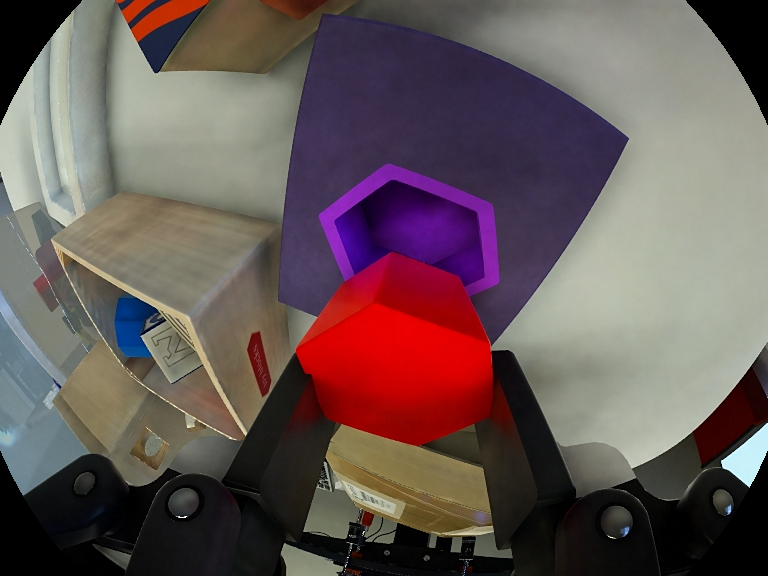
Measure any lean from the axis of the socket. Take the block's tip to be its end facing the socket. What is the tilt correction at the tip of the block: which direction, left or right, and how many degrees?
Right, 3°

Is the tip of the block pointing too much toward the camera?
No

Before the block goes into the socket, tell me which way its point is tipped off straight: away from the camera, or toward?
Away

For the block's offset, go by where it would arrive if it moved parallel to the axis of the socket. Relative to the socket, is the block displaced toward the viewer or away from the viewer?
Away from the viewer

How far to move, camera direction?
17.3 mm toward the camera.

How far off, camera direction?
17.3 mm too far from the camera.
